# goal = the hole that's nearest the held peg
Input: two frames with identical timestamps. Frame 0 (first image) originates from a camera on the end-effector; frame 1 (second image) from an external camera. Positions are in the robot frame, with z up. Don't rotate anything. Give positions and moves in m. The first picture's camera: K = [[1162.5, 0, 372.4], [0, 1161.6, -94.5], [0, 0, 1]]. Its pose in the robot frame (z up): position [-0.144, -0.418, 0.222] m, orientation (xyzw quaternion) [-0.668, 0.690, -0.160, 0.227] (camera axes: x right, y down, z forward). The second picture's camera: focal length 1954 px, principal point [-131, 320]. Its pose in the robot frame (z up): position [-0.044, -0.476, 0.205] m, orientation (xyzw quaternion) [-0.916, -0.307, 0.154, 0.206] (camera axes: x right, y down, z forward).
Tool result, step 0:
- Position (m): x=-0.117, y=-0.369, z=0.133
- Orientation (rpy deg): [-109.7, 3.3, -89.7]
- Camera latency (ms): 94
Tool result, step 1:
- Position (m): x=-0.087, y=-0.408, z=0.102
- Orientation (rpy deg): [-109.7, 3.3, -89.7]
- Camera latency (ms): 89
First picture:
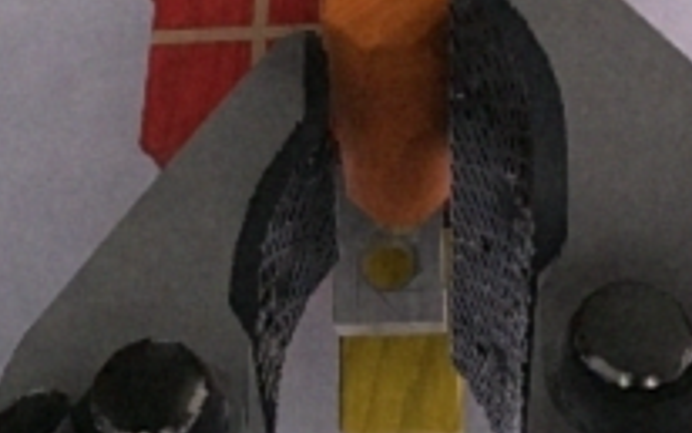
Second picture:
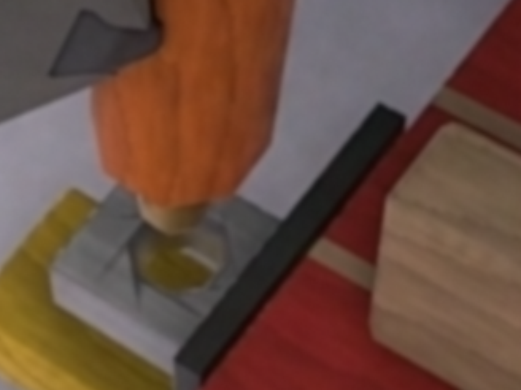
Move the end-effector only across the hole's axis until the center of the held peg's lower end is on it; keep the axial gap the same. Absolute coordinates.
x=-0.089, y=-0.405, z=0.102

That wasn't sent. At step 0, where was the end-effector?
x=-0.117, y=-0.369, z=0.133

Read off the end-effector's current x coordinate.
-0.087 m

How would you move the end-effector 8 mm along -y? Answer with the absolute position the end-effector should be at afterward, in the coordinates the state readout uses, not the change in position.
x=-0.087, y=-0.416, z=0.102
